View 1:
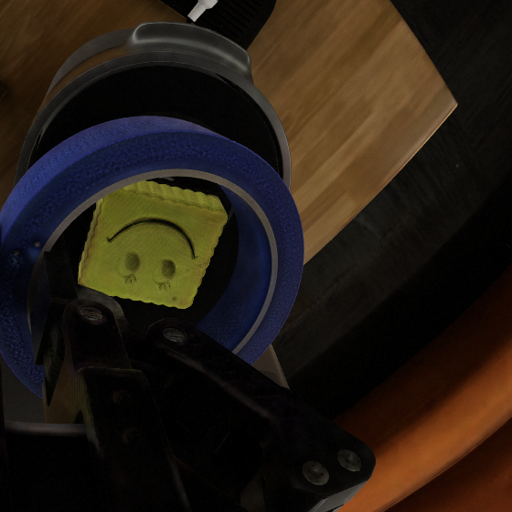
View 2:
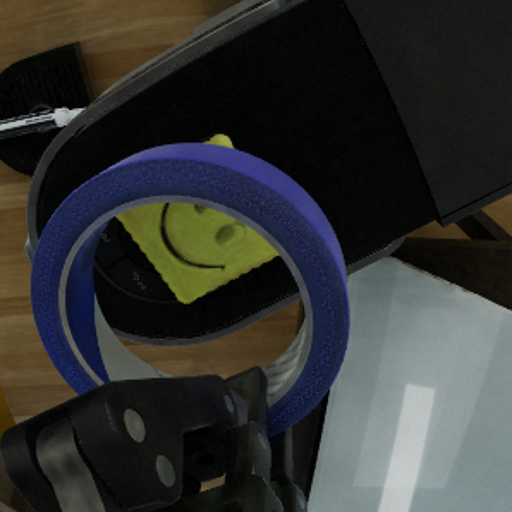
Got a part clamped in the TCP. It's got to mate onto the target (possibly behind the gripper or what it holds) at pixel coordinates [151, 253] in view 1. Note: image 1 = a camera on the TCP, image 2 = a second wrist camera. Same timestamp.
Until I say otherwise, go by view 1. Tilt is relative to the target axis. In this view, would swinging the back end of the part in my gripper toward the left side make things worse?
No
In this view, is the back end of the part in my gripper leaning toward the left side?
No
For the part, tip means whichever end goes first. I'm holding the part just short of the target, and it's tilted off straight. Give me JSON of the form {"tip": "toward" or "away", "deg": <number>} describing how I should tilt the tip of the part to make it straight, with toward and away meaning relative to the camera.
{"tip": "toward", "deg": 4}
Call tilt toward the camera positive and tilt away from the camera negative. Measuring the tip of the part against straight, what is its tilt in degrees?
-4°
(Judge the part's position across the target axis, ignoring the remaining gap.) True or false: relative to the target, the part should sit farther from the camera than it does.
True
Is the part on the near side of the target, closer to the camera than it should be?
Yes
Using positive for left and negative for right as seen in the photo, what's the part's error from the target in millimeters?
+5.0 mm
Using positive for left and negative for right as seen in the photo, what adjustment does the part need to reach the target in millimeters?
-5.0 mm
